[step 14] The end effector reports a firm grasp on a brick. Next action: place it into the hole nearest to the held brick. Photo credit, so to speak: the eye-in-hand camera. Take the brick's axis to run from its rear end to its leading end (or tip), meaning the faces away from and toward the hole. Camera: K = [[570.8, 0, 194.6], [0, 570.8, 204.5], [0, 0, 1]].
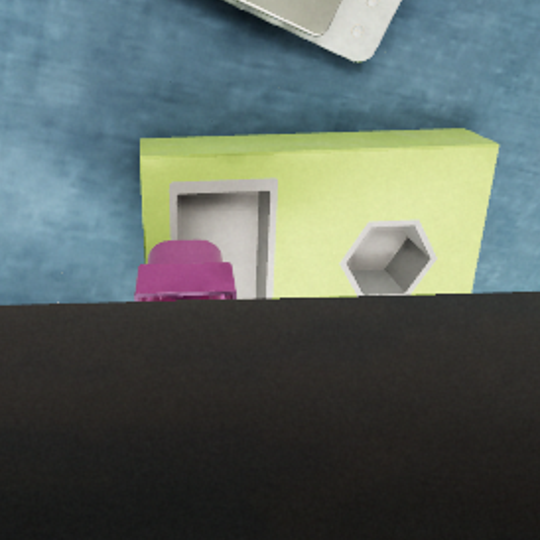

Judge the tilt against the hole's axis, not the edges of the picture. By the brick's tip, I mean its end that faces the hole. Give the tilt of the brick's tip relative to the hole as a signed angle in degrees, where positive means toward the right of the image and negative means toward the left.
+4°
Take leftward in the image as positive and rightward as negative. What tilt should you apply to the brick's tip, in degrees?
4°
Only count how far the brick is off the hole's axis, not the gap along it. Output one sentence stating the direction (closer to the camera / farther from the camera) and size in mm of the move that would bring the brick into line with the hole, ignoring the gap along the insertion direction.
Move it 3 mm closer to the camera.
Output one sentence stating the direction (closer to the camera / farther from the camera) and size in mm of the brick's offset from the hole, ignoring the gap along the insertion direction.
The brick is 3 mm farther from the camera.
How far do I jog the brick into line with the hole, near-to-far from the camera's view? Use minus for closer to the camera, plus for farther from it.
-3 mm
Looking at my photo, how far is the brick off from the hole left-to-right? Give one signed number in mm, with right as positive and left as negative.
-18 mm
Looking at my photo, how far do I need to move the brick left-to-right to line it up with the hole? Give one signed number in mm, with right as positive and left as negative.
+18 mm
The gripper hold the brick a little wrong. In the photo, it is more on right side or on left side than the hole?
Left side
